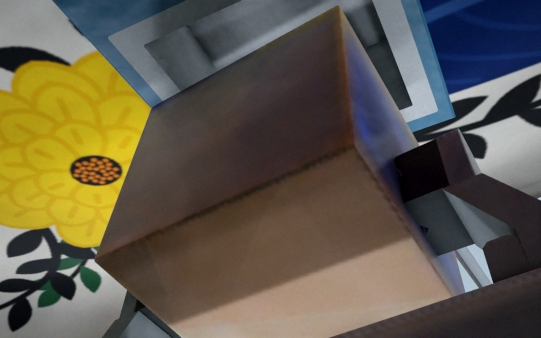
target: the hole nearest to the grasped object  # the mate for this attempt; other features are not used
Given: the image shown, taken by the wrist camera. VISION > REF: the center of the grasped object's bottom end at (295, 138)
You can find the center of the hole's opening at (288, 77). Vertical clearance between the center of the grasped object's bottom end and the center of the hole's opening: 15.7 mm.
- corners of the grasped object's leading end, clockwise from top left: (150, 106), (338, 3), (432, 168), (264, 237)
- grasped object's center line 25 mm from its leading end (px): (294, 196)
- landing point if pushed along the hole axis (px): (289, 100)
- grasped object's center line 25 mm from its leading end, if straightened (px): (306, 209)

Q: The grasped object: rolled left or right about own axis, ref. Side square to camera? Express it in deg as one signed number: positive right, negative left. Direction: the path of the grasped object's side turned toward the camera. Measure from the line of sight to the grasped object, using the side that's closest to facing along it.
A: -31.6

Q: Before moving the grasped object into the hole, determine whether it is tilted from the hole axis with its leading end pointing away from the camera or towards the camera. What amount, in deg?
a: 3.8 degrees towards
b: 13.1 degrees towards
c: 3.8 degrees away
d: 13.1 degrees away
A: d

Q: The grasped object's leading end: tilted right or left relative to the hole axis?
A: right

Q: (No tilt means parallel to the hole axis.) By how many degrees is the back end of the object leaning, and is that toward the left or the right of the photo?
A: 5.8°, toward the left.

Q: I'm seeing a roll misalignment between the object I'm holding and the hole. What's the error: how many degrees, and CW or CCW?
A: 6.9° CCW

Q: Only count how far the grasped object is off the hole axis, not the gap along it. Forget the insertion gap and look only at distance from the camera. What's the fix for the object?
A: Move it toward the camera.

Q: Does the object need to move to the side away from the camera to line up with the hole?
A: No
